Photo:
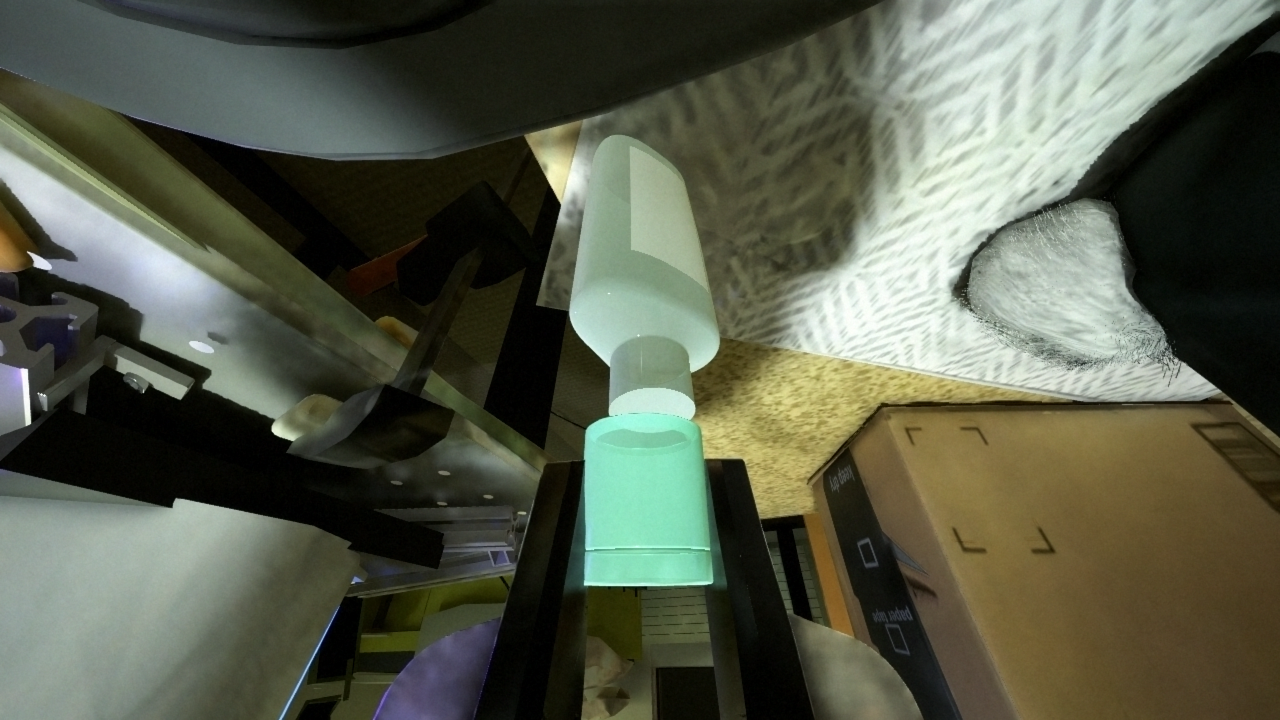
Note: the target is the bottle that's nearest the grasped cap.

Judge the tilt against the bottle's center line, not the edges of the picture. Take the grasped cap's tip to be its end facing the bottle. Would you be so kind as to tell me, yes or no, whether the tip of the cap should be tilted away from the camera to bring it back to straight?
Yes
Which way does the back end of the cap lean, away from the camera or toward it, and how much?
Away from the camera, 10 degrees.
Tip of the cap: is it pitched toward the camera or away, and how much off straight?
Toward, 10°
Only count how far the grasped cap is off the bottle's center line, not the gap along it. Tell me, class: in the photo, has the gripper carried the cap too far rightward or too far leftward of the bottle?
It has carried it too far leftward.
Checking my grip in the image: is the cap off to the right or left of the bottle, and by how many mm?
Left, 2 mm
